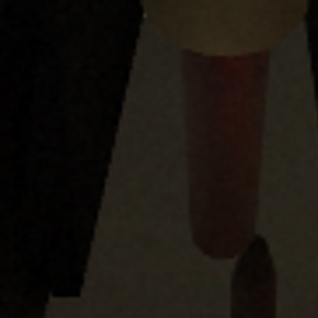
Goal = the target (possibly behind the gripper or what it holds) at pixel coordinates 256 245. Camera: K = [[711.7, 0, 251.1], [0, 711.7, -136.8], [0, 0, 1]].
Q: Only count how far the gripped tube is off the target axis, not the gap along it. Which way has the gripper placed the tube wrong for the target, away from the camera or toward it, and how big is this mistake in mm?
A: Away from the camera, 3.4 mm.

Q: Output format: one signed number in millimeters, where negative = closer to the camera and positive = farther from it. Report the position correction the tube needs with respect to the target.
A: -3.4

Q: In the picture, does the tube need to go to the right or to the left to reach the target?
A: It needs to go to the right.

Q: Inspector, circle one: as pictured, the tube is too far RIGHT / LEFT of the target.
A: Left

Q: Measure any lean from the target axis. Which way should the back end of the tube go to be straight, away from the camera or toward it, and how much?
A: Away from the camera, 5 degrees.

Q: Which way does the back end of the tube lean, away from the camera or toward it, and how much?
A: Toward the camera, 5 degrees.

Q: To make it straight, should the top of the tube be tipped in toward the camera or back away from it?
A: It should be tipped 5 degrees back away from the camera.
